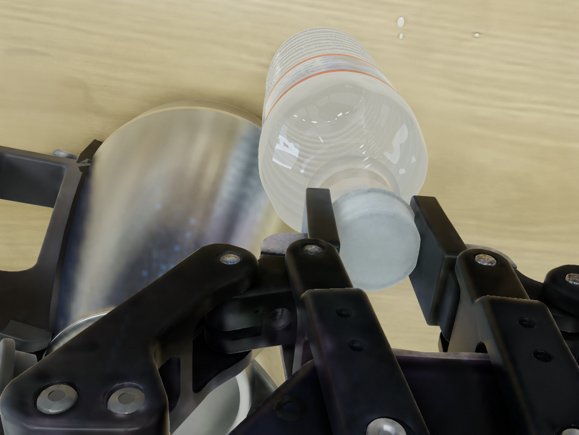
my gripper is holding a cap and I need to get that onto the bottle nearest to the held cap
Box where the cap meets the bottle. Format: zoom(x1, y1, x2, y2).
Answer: zoom(270, 100, 450, 280)
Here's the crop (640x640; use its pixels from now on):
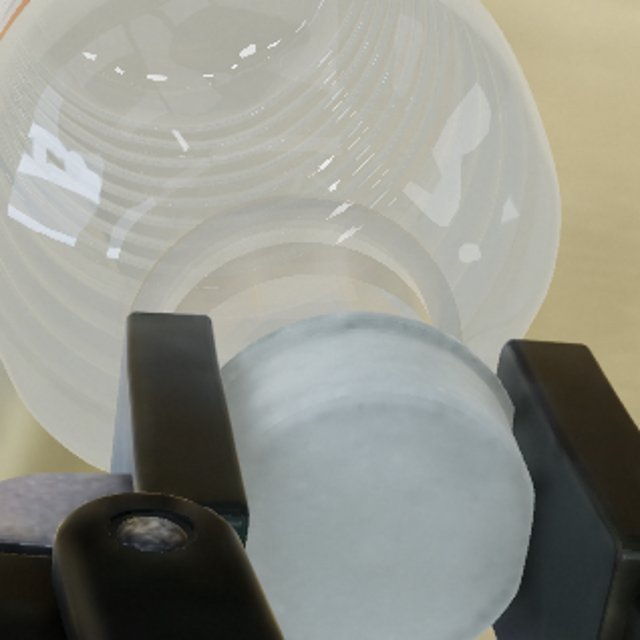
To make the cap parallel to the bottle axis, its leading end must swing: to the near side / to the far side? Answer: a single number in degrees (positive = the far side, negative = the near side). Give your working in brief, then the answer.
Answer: Leading end at (347, 470)
10 mm back along its center line: (365, 530)
If it were straight, that would be at (364, 529)
The difference has a component of 0.8 px to the far side
At about 11.08 px/mm, that's 0.8 / 11.08 = 0.1 mm
Its tail end leans asin(0.1 / 10) = 1° that way, so its leading end points to the near side
Answer: 1
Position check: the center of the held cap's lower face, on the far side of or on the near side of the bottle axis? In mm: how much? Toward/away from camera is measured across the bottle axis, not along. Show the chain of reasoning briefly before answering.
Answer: Leading end at (347, 470), bottle at (306, 413)
Gap along the axis ≈ 6.1 mm
Pushed straight on, it lands at (337, 437)
Its miss has a component of 31.4 px to the far side
Scale that way ≈ 10.46 px/mm
Offset = 31.4 / 10.46 = 3.0 mm
Answer: far side, 3.0 mm
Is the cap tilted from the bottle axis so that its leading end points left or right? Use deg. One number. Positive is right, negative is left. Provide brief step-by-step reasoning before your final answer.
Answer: Leading end at (347, 470)
10 mm back along its center line: (365, 530)
If it were straight, that would be at (364, 529)
The difference has a component of 0.8 px right
At about 12.87 px/mm, that's 0.8 / 12.87 = 0.1 mm
Its tail end leans asin(0.1 / 10) = 1° that way, so its leading end points left
Answer: -1
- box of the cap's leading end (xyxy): [173, 310, 521, 618]
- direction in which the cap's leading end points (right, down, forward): [-0.02, -0.44, 0.90]
